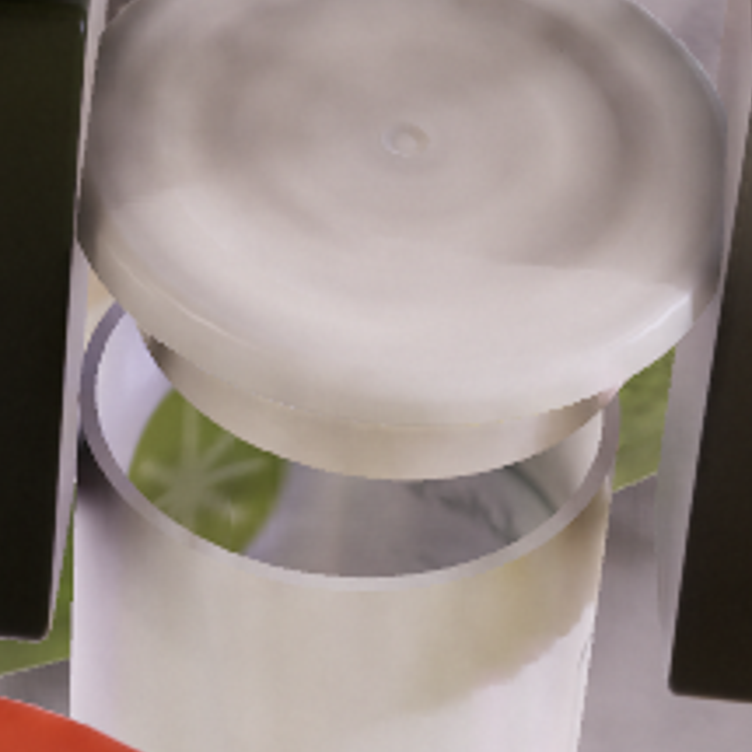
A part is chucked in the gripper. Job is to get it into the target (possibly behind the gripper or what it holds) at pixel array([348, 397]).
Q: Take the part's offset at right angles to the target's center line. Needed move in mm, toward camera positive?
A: -3.0 mm
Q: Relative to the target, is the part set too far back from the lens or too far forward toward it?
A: Too far forward toward the lens, 3.0 mm.
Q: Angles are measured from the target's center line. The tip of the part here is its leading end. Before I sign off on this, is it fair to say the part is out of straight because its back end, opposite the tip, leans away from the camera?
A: No
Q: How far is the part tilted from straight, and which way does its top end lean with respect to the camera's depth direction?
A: 4 degrees, top end toward the camera
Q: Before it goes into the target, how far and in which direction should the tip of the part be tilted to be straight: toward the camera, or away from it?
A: 4° toward the camera
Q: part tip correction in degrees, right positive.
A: 2
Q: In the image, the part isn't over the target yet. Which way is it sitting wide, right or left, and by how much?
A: Right, 1.5 mm
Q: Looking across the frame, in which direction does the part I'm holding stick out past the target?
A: To the right.
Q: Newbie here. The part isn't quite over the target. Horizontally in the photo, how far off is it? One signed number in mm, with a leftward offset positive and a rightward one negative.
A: -1.5 mm
